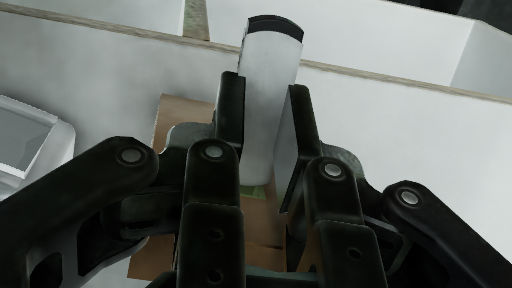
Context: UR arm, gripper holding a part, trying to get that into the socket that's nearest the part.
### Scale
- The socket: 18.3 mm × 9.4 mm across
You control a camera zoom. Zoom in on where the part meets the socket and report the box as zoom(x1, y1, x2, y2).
zoom(140, 0, 380, 240)
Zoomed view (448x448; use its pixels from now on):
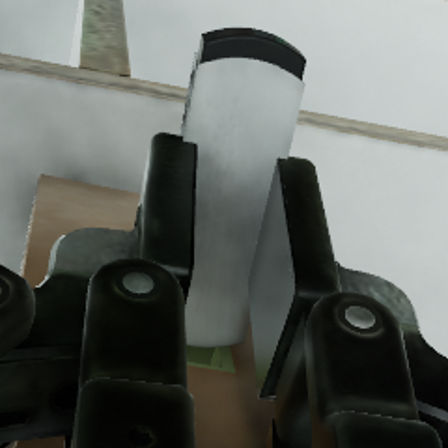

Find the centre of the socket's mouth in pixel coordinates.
(169, 345)

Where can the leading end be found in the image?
(192, 343)

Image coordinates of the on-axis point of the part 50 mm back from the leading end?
(250, 69)

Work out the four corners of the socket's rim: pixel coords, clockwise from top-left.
(118, 323), (216, 340), (222, 367), (119, 350)

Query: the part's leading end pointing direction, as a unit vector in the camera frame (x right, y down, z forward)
[-0.19, 0.90, 0.39]

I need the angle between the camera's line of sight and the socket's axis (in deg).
62°

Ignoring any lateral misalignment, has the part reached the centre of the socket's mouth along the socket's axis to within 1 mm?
yes

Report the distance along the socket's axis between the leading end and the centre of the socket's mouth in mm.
0.4 mm

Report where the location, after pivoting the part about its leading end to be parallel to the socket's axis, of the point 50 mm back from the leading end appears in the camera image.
(266, 74)

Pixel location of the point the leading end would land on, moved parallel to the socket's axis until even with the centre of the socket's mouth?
(191, 345)

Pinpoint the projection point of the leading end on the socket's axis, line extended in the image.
(170, 343)

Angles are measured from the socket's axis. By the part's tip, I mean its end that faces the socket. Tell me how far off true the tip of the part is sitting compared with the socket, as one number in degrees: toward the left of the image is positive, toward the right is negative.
-3°

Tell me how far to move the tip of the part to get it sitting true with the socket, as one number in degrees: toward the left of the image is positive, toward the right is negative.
3°

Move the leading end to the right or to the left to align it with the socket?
left

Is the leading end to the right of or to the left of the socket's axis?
right

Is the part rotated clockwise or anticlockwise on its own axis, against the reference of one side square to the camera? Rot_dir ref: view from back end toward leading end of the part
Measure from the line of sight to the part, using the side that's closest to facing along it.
anticlockwise

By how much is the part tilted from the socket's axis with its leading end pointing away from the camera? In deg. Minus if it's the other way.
0

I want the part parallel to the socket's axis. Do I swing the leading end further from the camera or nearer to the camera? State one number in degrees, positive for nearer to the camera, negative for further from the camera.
0
